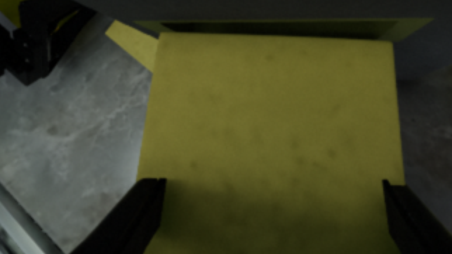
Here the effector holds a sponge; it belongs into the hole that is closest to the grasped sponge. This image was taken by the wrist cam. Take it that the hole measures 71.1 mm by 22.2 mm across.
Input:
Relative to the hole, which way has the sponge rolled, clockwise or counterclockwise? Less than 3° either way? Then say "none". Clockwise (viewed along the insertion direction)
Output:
Clockwise
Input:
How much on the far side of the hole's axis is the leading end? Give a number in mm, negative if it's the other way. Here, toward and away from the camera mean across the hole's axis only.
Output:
2.7
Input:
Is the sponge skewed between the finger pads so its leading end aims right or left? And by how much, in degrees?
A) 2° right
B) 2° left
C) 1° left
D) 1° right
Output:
A
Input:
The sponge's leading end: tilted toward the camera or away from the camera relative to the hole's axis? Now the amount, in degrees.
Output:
Away, 3°
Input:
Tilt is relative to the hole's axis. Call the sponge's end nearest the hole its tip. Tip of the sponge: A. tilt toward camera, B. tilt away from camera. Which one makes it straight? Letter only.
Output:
A
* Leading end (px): (273, 43)
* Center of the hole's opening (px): (274, 31)
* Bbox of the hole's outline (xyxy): [165, 21, 398, 40]
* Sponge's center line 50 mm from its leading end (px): (268, 225)
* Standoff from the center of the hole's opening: 3.3 mm
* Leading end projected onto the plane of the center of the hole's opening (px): (273, 33)
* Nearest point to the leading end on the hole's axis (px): (273, 41)
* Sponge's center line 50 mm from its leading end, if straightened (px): (267, 222)
